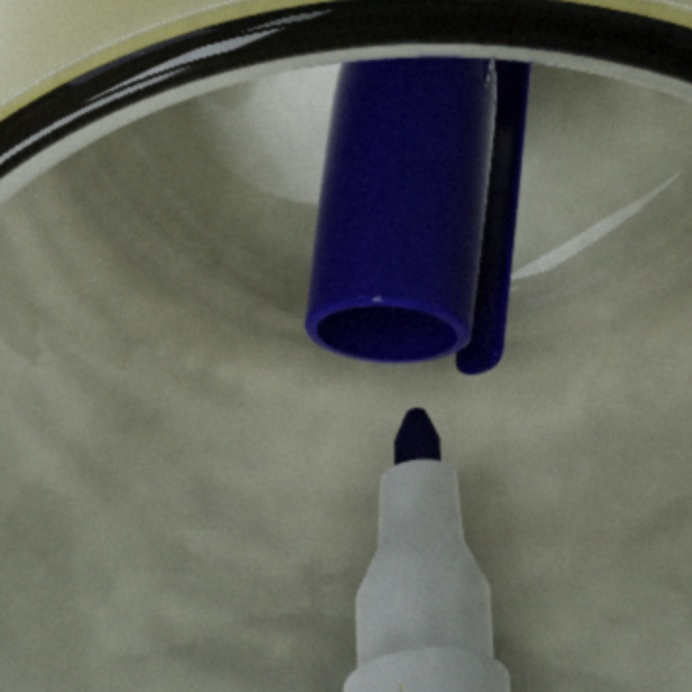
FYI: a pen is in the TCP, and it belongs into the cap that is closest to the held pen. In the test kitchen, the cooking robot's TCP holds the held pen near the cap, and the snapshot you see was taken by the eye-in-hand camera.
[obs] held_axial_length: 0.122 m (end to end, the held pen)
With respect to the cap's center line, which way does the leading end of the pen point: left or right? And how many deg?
left, 7.8 degrees

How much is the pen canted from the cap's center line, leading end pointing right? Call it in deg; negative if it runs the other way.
-7.8

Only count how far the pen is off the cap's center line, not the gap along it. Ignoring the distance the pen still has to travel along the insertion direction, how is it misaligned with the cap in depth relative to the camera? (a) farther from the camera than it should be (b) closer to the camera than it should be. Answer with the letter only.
a

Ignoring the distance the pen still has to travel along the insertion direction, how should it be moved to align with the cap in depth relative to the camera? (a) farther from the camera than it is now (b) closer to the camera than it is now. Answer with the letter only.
b

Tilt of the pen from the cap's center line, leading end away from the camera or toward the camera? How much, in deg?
away, 13.5 degrees

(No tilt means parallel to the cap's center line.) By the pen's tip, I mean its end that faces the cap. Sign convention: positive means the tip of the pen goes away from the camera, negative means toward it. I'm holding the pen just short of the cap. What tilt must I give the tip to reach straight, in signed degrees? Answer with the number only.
-13.5
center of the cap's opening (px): (386,333)
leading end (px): (415,409)
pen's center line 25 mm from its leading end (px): (424,649)
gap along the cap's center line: 5.3 mm
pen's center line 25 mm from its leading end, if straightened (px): (384,668)
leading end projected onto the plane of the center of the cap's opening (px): (422,354)
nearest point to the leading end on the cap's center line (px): (380,389)
